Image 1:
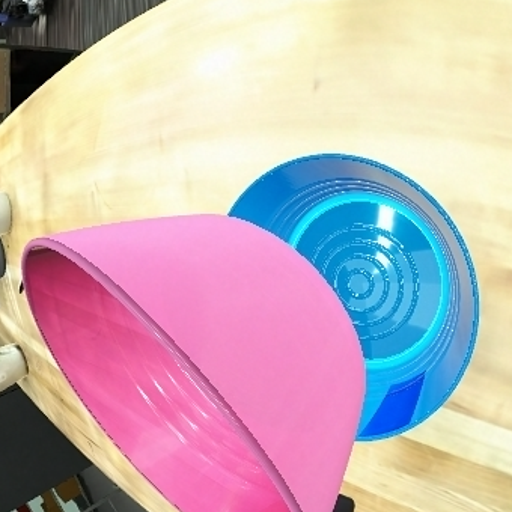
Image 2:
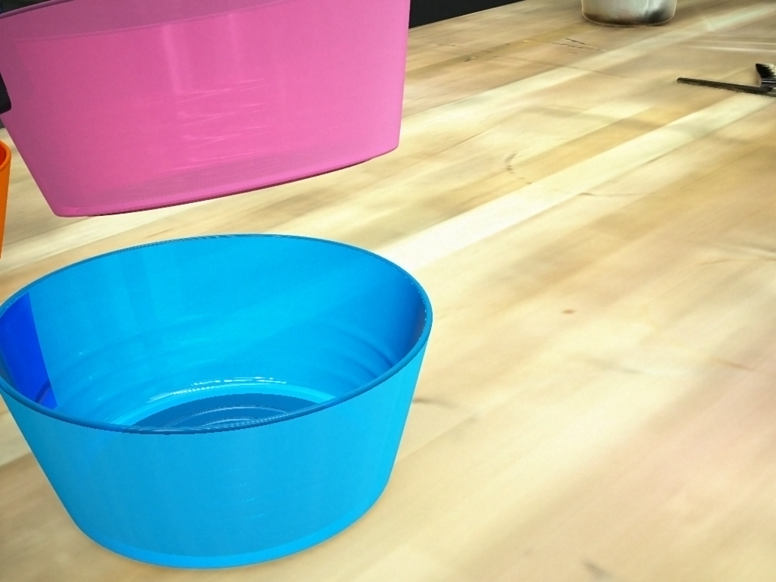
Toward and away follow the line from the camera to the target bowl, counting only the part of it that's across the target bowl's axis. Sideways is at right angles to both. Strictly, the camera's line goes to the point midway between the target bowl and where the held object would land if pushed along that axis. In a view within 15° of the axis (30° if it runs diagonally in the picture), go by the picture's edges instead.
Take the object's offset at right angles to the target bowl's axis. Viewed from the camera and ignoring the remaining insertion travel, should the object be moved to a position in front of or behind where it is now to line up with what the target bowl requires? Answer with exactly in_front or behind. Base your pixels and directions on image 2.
in_front
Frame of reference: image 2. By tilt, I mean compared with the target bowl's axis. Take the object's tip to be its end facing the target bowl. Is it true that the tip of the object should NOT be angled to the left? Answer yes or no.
no
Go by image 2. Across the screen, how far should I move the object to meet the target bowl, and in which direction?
8.5 mm to the left
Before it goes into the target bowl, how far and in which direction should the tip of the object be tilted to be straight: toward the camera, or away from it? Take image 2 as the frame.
14° away from the camera
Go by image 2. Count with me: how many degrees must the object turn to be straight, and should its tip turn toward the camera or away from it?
14 degrees, away from the camera.
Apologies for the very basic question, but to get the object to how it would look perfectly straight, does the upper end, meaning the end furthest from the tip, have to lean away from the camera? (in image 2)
No
